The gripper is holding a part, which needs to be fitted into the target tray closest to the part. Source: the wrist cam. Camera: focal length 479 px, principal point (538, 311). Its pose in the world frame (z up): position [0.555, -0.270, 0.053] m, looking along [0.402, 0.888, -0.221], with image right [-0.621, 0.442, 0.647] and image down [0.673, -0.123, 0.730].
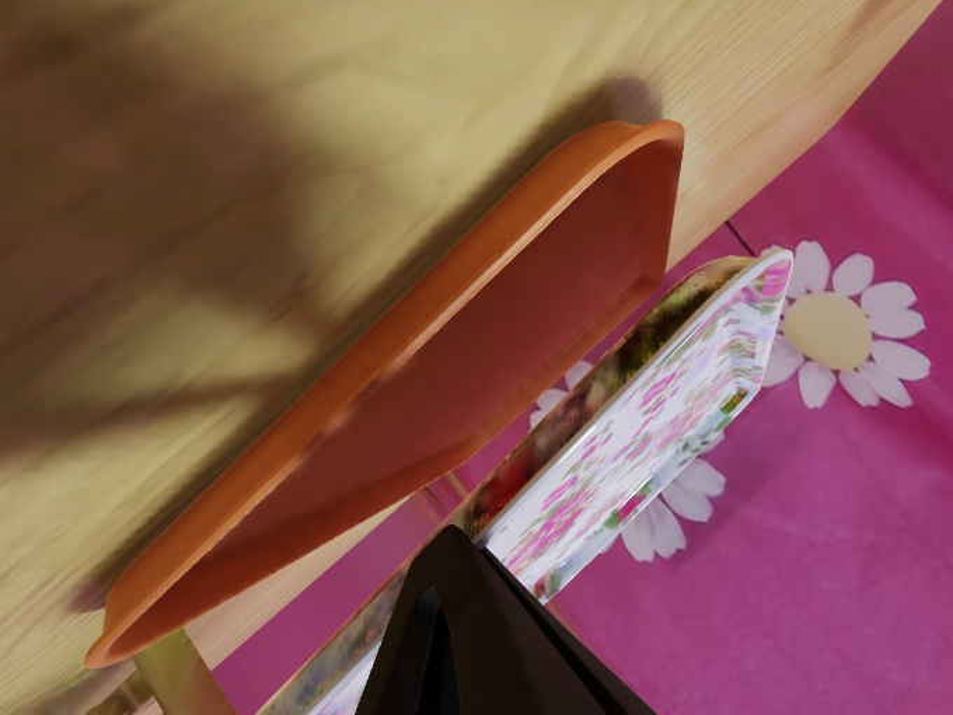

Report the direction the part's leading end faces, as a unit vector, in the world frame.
[0.15, 0.21, -0.97]

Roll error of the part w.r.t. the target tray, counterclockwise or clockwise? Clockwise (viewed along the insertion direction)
Clockwise

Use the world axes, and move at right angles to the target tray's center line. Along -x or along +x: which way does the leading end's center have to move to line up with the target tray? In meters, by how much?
0.005 m -x

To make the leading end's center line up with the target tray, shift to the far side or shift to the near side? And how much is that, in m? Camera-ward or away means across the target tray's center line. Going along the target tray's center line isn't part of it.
Can't tell exactly from this view: probably between 0.017 m to the near side and 0.005 m to the far side. A closer look or another angle would help.

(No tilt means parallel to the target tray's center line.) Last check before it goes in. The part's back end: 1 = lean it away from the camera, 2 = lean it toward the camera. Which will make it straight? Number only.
1

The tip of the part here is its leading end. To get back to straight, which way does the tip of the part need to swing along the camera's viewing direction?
Toward the camera

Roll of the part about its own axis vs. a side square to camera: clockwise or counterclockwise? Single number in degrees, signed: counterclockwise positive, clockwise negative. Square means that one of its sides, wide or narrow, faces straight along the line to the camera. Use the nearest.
+14.2

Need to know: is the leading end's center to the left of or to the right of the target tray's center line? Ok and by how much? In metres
0.004 m left

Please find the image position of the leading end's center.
(588, 492)

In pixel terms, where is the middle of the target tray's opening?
(511, 387)

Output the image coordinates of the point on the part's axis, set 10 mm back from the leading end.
(601, 508)

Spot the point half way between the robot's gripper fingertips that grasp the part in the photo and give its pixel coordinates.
(443, 547)

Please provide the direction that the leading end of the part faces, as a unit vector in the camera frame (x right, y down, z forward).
[-0.62, -0.63, 0.46]

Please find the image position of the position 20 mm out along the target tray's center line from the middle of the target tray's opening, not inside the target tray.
(535, 417)

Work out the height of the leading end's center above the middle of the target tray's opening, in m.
0.065

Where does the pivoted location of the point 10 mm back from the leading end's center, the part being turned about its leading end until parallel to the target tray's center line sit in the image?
(601, 508)

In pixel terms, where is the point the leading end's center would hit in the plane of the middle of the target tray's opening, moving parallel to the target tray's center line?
(506, 393)

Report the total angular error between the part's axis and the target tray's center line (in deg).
15.1
